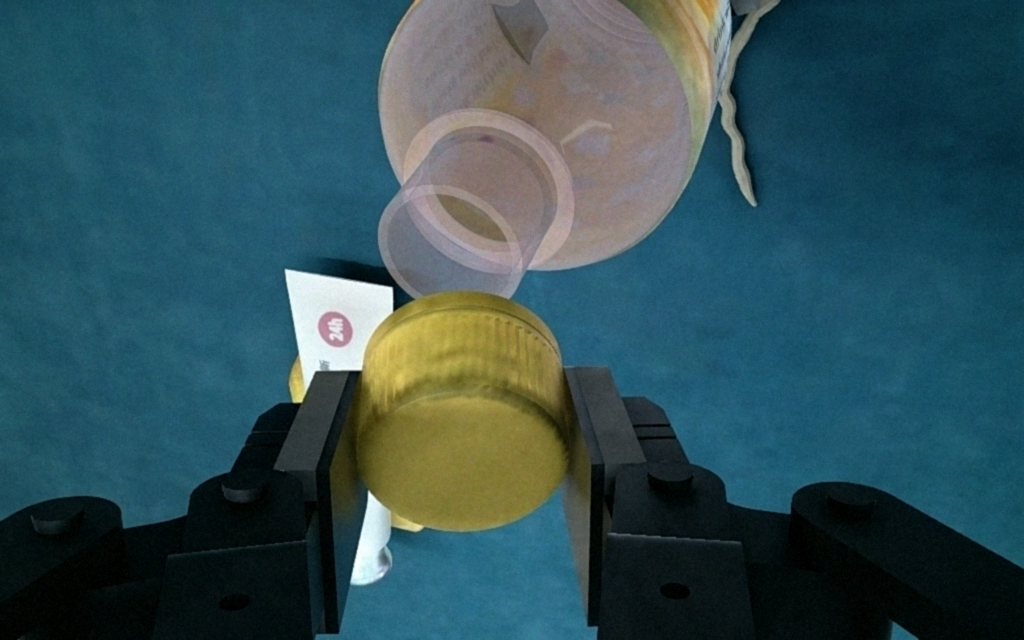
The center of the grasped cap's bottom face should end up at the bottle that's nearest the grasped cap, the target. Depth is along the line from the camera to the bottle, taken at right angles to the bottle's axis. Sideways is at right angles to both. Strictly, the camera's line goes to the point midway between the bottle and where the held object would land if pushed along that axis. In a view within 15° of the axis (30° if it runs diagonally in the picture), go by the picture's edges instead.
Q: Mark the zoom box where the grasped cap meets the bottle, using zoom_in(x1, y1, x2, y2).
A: zoom_in(330, 60, 720, 450)
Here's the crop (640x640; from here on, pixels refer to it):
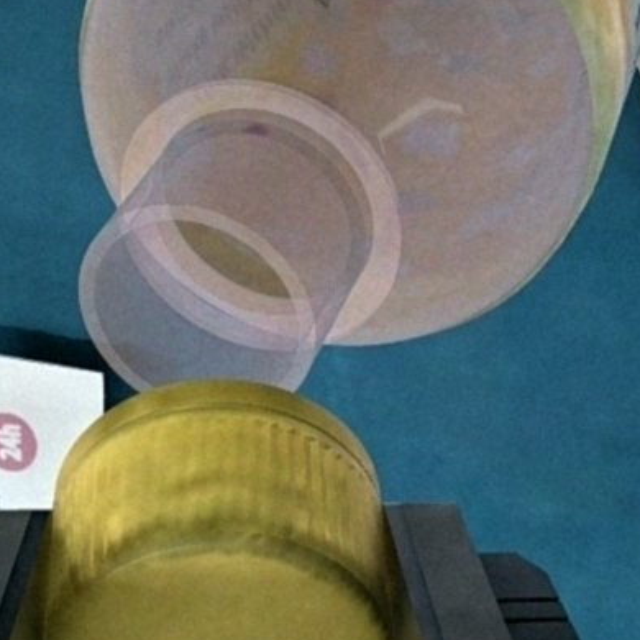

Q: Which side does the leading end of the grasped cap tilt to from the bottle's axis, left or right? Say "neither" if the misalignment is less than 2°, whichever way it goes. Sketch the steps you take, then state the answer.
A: Leading end at (217, 509)
10 mm back along its center line: (218, 582)
If it were straight, that would be at (179, 576)
The difference has a component of 36.2 px right
At about 11.18 px/mm, that's 36.2 / 11.18 = 3.2 mm
Its back end leans asin(3.2 / 10) = 19° that way, so its leading end points left
Answer: left

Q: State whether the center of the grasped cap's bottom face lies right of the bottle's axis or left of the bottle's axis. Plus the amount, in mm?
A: 11.7 mm right

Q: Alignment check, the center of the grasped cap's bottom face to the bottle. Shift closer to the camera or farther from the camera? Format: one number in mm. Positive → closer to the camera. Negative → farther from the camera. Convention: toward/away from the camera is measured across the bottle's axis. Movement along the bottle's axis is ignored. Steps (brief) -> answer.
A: Leading end at (217, 509), bottle at (194, 316)
Gap along the axis ≈ 18.2 mm
Pushed straight on, it lands at (278, 400)
Its miss has a component of 27.4 px farther from the camera
Scale that way ≈ 7.67 px/mm
Offset = 27.4 / 7.67 = 3.6 mm
Answer: 3.6

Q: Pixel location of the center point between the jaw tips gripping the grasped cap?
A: (219, 632)

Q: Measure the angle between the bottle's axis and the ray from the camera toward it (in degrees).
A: 39

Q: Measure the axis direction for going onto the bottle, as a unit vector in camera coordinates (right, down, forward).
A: [0.31, -0.57, 0.76]

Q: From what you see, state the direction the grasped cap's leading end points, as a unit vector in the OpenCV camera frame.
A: [-0.04, -0.62, 0.78]
